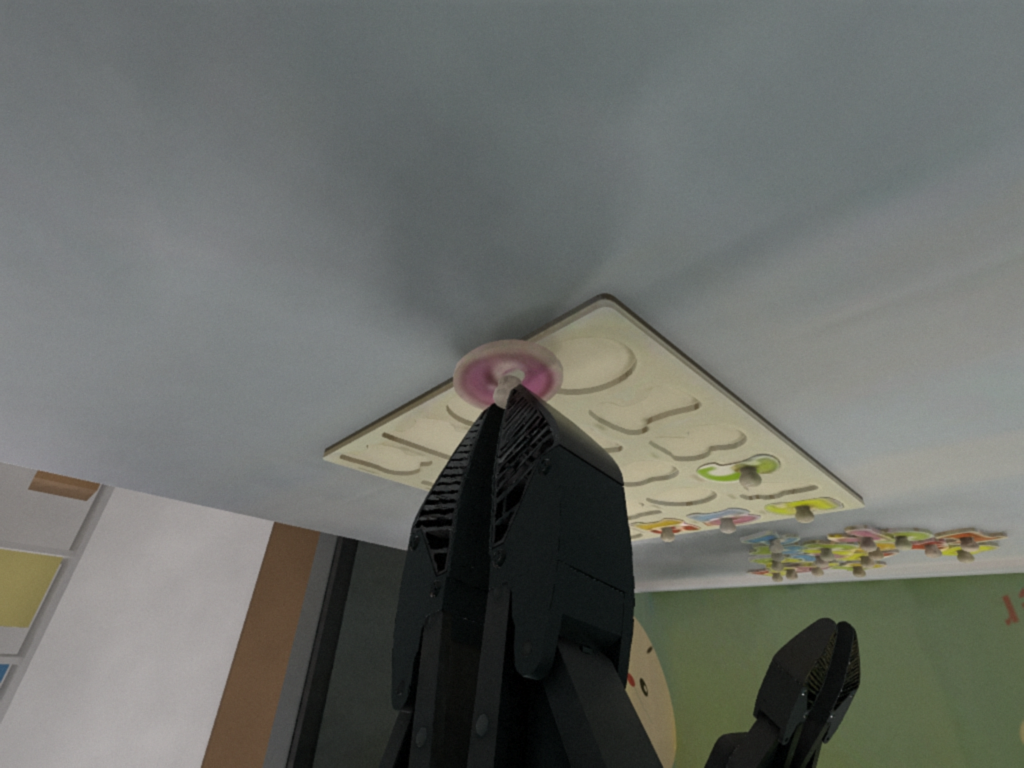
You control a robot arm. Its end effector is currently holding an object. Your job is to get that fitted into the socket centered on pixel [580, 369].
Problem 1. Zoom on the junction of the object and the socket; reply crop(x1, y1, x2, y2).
crop(320, 190, 700, 570)
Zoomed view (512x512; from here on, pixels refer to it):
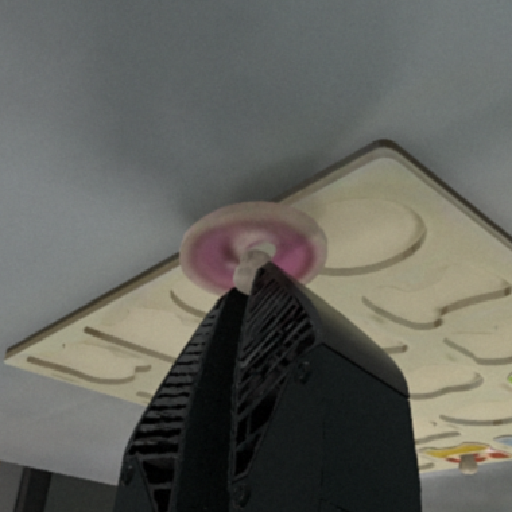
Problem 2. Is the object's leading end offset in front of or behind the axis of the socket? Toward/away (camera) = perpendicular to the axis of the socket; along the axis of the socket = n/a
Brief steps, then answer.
Leading end at (251, 250), socket at (350, 241)
Gap along the axis ≈ 7.8 mm
Pushed straight in, it lands at (252, 228)
Its miss has a component of 11.6 px toward the viewer
Scale that way ≈ 1.83 px/mm
Offset = 11.6 / 1.83 = 6.3 mm
So: in front
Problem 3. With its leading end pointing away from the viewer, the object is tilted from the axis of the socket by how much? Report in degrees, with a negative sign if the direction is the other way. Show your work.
If it were straight, the object would be seen about 59° from end-on
It's seen about 52° from end-on
Its back end leans 59 - 52 = 7° toward the viewer, so its leading end points away from the viewer
So: 7
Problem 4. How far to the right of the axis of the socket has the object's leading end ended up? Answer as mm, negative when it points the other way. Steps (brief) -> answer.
Leading end at (251, 250), socket at (350, 241)
Gap along the axis ≈ 7.8 mm
Pushed straight in, it lands at (252, 228)
Its miss has a component of 98.2 px to the left
Scale that way ≈ 3.39 px/mm
Offset = 98.2 / 3.39 = 29.0 mm
So: -29.0
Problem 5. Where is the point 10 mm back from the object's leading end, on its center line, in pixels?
(248, 279)
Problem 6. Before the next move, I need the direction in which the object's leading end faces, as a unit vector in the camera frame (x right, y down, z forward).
[0.06, -0.80, 0.60]
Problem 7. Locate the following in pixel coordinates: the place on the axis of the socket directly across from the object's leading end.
(351, 263)
